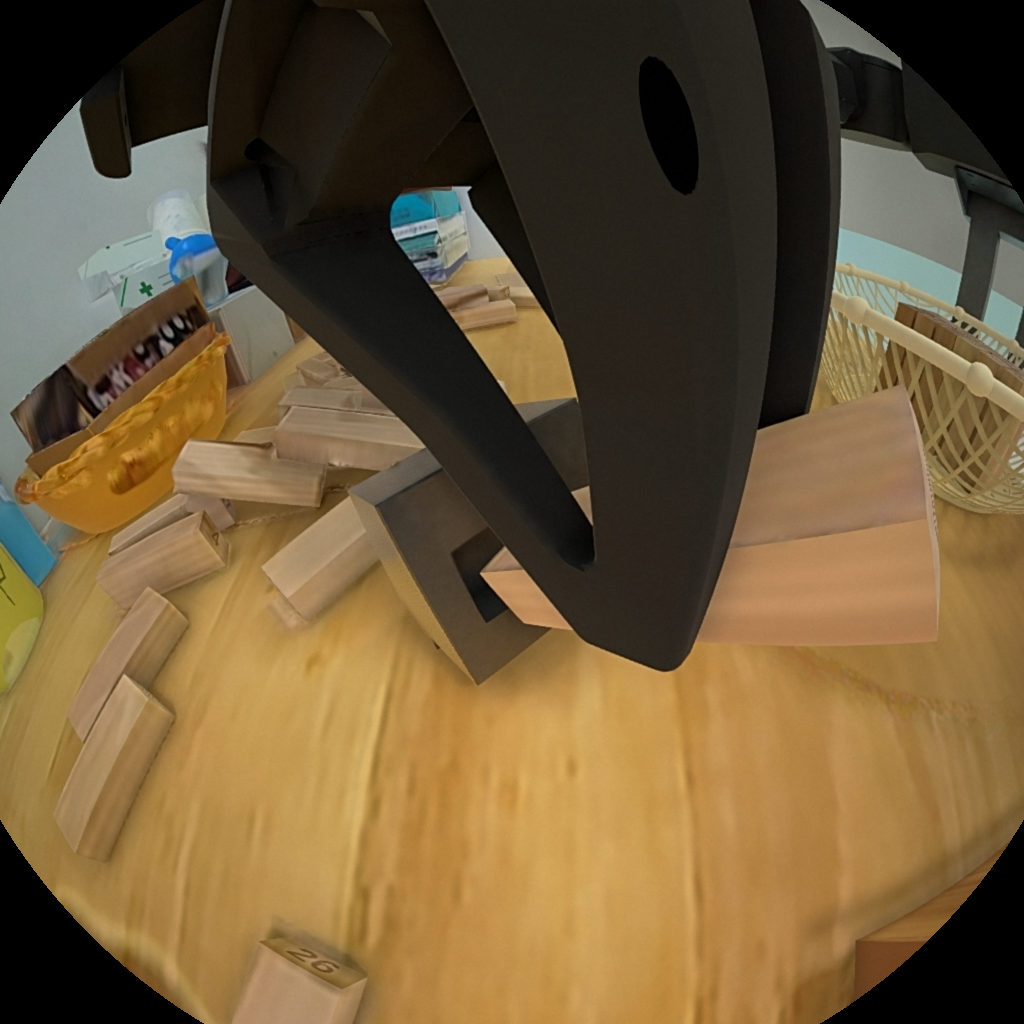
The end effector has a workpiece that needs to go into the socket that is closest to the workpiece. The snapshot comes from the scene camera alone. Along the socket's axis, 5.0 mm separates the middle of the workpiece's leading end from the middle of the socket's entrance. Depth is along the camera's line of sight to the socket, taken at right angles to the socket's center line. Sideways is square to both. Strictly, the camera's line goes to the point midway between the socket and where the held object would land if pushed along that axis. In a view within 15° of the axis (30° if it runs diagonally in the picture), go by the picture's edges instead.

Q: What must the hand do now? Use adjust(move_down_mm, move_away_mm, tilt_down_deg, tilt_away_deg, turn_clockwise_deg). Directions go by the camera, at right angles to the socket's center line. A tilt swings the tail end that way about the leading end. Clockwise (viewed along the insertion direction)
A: adjust(0.3, -0.4, 15, 10, 10)
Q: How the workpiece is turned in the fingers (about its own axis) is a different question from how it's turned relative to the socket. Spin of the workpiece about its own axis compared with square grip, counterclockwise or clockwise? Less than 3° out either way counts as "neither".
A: Counterclockwise
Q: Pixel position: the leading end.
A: (536, 559)
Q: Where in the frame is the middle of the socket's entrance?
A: (519, 554)
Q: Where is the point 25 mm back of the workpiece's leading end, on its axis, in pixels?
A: (628, 548)
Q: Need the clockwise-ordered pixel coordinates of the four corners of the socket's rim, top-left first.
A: (448, 552), (552, 485), (577, 556), (485, 625)
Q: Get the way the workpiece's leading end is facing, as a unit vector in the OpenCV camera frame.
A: [-0.49, 0.16, 0.86]
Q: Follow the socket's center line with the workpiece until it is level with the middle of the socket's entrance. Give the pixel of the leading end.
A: (521, 553)
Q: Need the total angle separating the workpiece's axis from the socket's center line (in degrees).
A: 18
